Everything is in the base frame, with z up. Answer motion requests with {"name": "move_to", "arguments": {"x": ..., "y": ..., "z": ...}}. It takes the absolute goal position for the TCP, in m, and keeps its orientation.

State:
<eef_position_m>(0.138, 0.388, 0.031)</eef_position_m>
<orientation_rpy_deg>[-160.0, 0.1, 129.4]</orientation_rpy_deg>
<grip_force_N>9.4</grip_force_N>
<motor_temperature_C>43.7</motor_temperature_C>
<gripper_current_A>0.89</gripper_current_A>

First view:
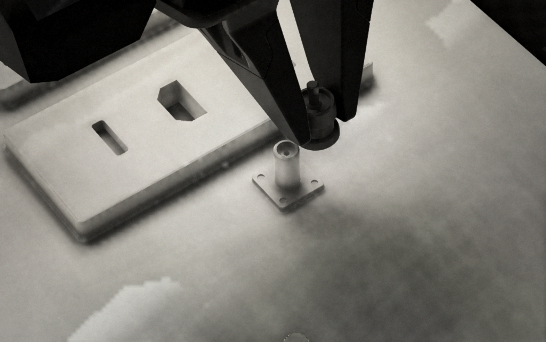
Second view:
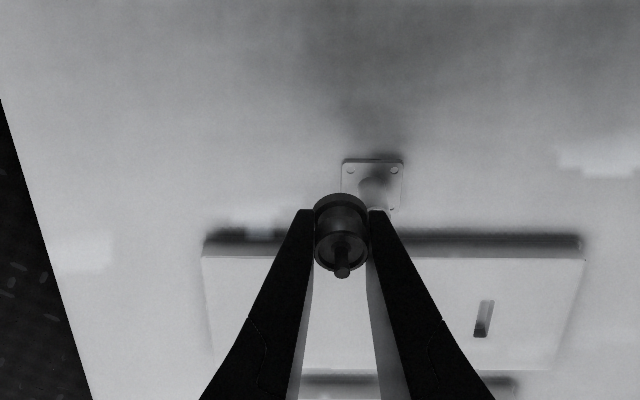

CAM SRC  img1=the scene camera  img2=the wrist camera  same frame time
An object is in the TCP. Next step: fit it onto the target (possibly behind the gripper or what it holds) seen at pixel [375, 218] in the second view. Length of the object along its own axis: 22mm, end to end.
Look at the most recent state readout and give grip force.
9.4 N
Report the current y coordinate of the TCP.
0.388 m
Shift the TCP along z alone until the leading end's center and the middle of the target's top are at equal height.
{"name": "move_to", "arguments": {"x": 0.138, "y": 0.388, "z": 0.028}}
